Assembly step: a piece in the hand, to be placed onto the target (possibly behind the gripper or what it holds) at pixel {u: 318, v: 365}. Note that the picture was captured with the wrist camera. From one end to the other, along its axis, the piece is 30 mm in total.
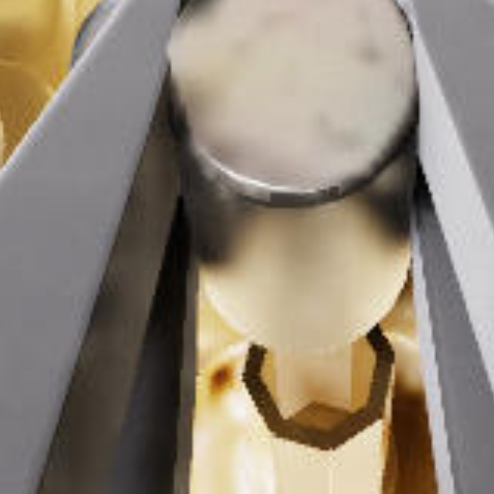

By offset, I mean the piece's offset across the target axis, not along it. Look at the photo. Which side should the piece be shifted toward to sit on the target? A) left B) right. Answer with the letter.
B
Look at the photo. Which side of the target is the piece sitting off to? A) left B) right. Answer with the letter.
A
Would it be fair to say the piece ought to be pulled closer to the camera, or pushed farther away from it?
pulled
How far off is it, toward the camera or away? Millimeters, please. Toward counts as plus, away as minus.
-4 mm
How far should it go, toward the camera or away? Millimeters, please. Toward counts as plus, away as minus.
+4 mm
